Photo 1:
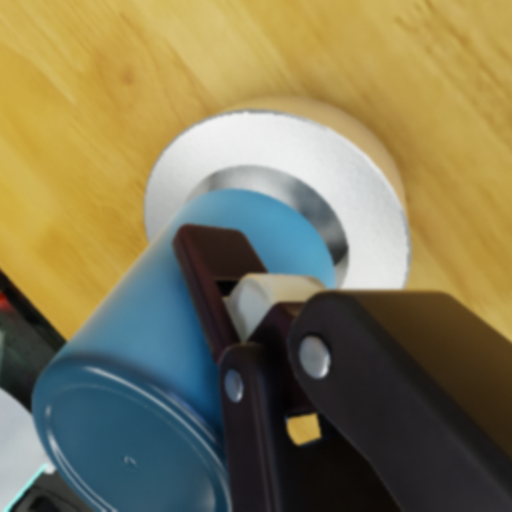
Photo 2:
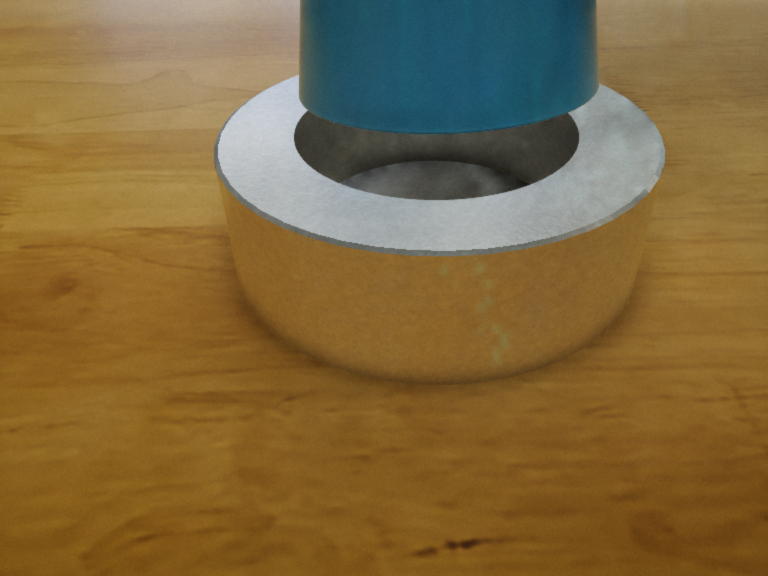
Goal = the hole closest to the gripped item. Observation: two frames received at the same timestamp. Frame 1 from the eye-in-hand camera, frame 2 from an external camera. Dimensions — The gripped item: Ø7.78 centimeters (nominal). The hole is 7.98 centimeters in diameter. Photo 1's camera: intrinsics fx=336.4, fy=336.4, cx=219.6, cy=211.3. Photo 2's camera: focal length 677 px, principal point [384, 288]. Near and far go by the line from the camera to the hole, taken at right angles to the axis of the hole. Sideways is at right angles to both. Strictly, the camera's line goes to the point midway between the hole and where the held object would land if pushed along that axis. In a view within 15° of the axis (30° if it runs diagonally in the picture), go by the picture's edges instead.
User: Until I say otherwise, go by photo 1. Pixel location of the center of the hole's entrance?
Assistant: [256, 248]

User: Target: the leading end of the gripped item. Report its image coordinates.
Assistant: [240, 275]

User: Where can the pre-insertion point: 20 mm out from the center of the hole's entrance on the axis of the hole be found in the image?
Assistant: [240, 273]

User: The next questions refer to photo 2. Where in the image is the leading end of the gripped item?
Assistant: [445, 84]

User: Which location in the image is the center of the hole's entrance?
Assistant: [434, 127]

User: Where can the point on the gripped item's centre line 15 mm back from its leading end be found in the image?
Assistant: [445, 24]

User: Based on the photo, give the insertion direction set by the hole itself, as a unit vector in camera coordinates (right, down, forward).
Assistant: [0.03, 0.78, 0.62]

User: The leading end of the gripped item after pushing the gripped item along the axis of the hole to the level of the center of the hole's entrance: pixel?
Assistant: [444, 134]

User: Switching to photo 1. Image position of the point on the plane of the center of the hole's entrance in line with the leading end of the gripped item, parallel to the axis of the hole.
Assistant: [251, 257]

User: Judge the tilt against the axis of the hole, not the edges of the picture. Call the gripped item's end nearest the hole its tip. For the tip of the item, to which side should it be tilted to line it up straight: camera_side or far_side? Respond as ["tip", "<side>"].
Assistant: ["tip", "camera_side"]

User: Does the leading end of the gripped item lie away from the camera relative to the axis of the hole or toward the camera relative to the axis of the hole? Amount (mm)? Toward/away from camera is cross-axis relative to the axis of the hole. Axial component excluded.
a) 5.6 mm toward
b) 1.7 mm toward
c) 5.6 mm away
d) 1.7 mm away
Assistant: c

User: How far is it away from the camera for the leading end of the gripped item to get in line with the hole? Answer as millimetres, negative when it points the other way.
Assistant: -5.6
